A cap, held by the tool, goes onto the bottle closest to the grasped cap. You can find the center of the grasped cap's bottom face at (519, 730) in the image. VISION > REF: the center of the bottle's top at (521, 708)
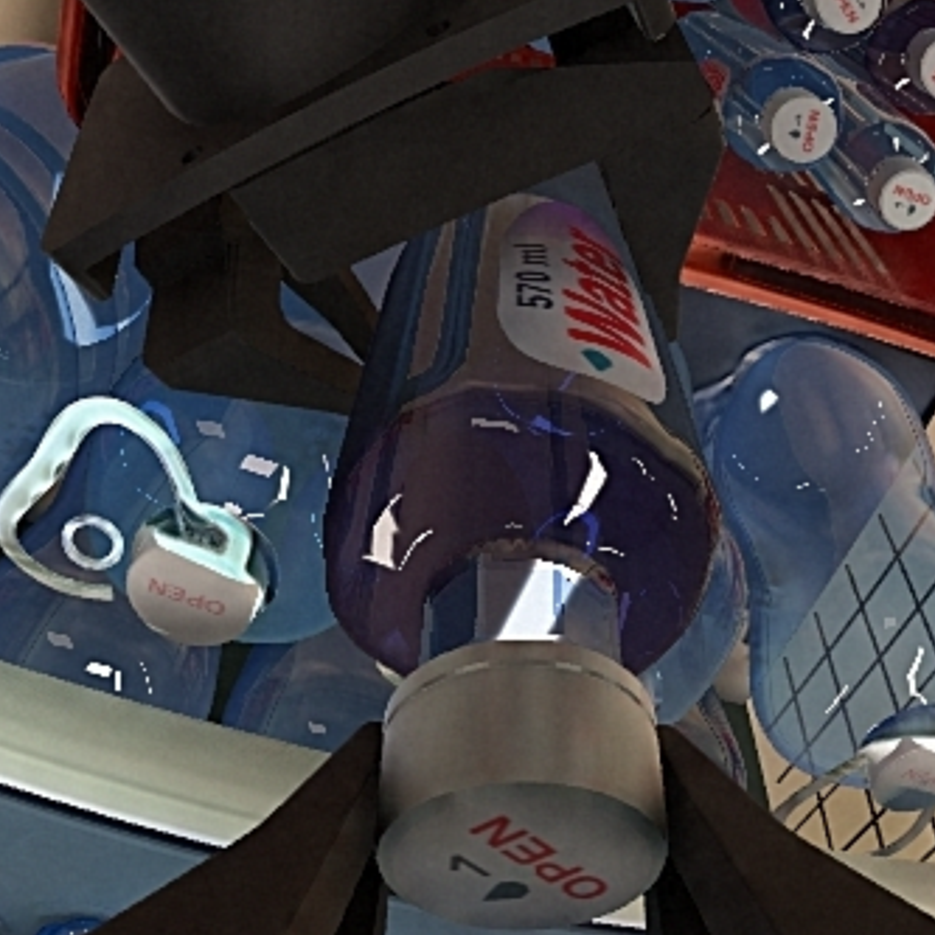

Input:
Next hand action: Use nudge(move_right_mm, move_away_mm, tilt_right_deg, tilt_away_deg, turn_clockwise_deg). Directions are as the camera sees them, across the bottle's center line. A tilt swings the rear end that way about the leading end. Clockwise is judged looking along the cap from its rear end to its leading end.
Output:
nudge(0.2, 2.0, 0, -2, 0)
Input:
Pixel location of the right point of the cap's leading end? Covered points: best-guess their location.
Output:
(654, 727)
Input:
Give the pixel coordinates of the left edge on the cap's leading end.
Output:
(384, 731)
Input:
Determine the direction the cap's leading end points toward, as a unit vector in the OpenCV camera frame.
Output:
[0.00, -0.60, 0.80]
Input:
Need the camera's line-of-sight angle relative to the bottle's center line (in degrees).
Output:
48
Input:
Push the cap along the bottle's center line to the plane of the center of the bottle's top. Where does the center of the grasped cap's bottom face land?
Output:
(519, 697)
